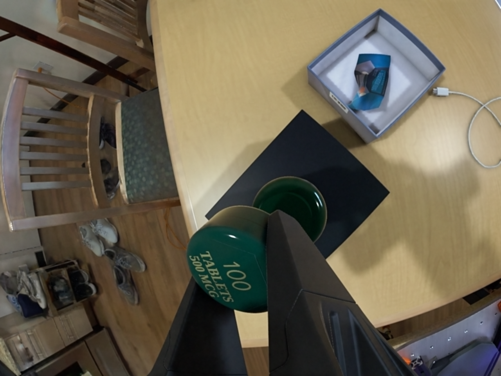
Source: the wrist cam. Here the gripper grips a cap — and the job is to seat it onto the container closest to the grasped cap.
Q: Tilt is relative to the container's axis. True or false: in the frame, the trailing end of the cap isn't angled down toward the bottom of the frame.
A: False

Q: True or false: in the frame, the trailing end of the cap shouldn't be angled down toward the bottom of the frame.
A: True

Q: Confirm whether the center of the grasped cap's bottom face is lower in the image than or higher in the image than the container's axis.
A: lower

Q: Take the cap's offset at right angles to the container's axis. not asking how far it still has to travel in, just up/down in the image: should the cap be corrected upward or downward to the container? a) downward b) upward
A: b

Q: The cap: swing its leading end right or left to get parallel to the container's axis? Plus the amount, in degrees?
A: 9 degrees left

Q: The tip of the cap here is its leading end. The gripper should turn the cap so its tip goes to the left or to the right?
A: So the tip goes to the left.

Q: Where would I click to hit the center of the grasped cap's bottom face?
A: (250, 249)

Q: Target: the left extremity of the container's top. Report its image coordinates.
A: (256, 220)

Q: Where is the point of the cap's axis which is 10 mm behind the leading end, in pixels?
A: (240, 264)

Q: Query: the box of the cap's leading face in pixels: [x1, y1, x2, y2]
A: [208, 205, 299, 285]

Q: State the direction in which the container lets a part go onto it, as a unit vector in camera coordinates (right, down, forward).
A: [0.24, -0.02, 0.97]

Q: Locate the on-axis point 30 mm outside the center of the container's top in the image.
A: (276, 231)

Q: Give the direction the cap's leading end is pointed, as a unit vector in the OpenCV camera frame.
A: [0.38, -0.38, 0.84]

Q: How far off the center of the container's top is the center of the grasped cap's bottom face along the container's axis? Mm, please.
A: Hard to tell from nearly end-on: probably 35 to 50 mm. A side view would help.

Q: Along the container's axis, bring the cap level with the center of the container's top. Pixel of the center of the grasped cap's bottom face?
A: (269, 229)

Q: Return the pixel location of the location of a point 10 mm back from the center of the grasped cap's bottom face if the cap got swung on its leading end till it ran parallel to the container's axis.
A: (244, 256)
